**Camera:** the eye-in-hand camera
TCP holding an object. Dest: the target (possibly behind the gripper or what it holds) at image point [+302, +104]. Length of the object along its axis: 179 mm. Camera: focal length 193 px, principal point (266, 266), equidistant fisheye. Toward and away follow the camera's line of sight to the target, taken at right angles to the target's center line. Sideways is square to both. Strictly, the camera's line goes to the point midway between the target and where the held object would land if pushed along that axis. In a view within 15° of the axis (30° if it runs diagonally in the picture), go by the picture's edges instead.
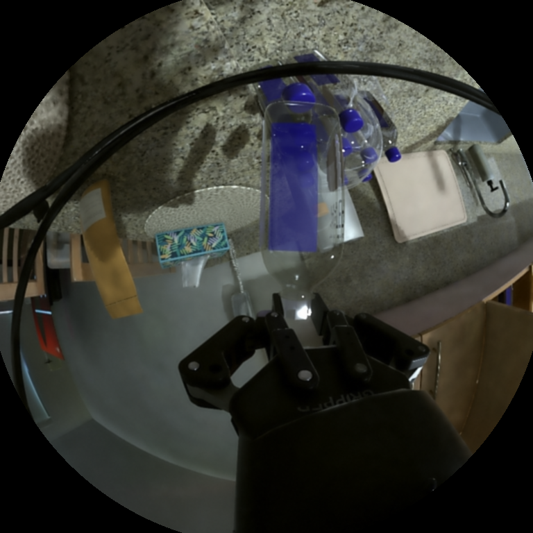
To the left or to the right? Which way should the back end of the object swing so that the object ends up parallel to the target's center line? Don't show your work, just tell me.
right
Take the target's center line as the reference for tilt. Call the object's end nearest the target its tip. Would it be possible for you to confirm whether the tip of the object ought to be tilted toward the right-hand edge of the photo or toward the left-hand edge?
It ought to be tilted toward the left-hand edge.
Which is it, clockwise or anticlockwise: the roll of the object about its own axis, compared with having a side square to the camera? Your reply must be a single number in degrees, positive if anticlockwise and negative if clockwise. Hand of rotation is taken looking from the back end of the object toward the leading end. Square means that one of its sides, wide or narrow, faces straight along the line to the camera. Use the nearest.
-7
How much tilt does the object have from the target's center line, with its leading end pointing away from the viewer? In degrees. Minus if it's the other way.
-3
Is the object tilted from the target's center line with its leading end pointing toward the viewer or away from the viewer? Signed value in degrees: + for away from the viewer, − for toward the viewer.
-3
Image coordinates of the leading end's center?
(299, 117)
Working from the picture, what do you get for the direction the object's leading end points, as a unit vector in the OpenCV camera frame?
[0.03, -0.99, -0.15]
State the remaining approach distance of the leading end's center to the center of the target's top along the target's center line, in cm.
1.96 cm
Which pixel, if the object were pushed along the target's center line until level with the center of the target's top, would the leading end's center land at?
(292, 105)
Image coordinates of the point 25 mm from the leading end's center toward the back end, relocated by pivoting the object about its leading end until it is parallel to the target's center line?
(309, 136)
